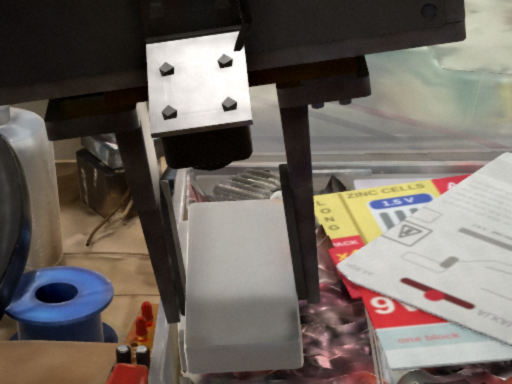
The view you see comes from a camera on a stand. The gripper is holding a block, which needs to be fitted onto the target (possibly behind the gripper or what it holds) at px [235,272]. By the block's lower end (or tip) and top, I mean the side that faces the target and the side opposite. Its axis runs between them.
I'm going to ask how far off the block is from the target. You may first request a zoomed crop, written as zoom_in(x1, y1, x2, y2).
zoom_in(120, 104, 400, 384)
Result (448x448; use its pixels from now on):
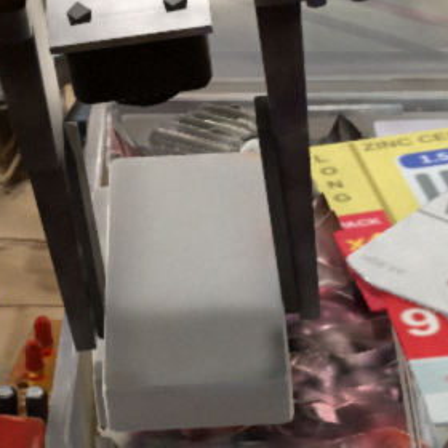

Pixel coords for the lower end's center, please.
[197, 301]

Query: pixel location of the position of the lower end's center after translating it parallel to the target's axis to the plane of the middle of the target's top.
[199, 342]

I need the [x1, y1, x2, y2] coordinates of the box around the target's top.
[87, 174, 295, 379]

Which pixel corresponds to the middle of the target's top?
[185, 269]

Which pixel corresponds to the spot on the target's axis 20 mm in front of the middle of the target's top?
[181, 188]

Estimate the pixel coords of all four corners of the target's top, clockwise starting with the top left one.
[90, 182], [269, 174], [295, 369], [87, 379]

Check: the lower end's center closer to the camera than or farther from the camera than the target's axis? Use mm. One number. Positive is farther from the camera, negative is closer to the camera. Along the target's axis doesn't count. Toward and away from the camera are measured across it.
-30.1

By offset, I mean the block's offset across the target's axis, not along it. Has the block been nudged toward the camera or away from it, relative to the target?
Toward it

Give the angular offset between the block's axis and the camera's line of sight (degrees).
56

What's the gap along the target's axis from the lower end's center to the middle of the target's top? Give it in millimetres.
9.7 mm

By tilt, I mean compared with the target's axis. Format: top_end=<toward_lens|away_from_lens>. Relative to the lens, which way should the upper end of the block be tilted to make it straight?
top_end=away_from_lens

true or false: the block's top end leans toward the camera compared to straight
true

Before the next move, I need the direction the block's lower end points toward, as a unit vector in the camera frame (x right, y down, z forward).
[0.04, 0.86, 0.51]

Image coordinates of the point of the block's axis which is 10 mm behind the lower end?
[195, 260]

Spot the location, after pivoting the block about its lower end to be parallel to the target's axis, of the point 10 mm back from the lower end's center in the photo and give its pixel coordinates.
[195, 259]

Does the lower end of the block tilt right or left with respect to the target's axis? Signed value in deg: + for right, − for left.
0

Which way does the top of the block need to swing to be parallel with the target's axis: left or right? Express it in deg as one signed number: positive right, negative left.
0

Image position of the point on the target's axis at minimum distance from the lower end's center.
[183, 230]
